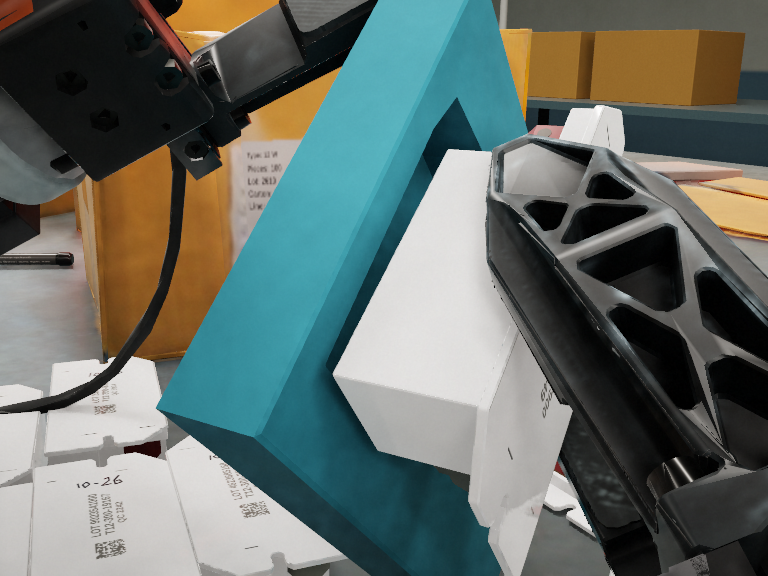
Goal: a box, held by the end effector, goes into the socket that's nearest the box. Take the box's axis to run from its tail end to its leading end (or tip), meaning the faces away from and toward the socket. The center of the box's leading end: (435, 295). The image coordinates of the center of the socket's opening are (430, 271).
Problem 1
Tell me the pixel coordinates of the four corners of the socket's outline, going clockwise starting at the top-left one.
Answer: (457, 76), (502, 206), (403, 460), (324, 365)
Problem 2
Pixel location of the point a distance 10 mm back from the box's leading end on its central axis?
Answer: (485, 302)
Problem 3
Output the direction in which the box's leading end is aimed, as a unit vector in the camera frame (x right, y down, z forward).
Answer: [-0.87, -0.13, 0.47]
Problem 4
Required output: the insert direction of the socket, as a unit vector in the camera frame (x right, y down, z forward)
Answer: [-0.87, -0.15, 0.47]
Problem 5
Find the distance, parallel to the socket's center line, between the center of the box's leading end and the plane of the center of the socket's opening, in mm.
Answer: 4 mm
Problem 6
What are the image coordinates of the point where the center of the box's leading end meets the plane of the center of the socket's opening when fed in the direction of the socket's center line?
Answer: (417, 292)
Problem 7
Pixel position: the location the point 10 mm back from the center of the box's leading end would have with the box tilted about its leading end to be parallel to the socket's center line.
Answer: (484, 303)
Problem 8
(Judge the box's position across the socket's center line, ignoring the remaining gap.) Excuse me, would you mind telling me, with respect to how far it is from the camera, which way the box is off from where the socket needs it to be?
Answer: Too near the camera
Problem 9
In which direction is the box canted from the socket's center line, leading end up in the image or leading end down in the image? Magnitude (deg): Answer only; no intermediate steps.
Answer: 1 degree down
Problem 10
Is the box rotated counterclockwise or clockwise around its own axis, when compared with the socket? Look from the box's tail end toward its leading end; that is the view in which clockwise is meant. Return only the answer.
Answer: Clockwise
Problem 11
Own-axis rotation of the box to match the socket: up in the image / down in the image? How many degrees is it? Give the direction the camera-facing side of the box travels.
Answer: 6 degrees down
